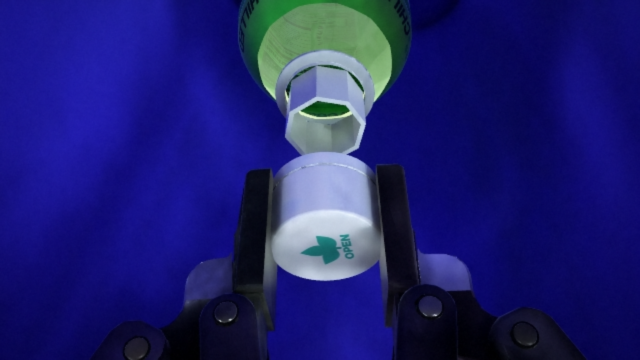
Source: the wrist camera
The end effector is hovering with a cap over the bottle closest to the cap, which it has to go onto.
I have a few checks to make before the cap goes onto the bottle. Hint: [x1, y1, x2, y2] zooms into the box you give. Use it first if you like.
[220, 10, 480, 270]
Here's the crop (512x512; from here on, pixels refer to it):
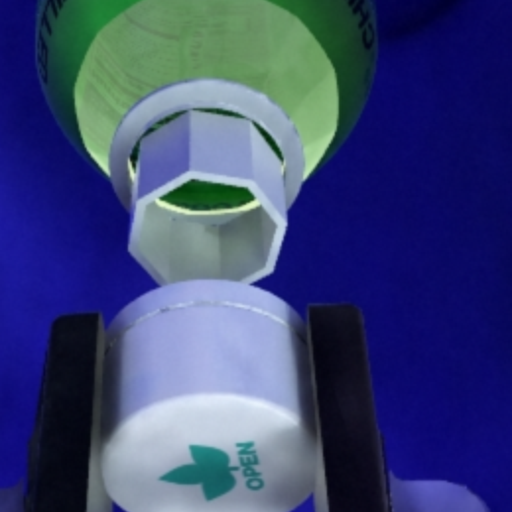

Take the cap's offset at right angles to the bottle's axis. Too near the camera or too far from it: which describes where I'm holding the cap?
Too far from it.

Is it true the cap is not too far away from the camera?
No

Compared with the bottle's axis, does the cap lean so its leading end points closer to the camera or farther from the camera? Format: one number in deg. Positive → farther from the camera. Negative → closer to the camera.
-5

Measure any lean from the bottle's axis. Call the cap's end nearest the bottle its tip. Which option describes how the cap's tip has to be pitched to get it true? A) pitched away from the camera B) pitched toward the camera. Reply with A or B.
A

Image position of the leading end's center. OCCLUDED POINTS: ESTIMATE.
(207, 353)

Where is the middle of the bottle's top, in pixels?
(206, 237)

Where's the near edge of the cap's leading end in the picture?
(206, 276)

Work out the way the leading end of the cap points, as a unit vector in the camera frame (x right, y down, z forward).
[-0.02, -0.73, 0.69]

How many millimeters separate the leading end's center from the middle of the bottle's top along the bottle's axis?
21.2 mm

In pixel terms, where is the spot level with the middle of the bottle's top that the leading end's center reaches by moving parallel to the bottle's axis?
(206, 259)

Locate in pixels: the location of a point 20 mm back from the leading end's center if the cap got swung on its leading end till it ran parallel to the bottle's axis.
(208, 459)

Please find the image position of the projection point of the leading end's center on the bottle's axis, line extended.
(207, 330)
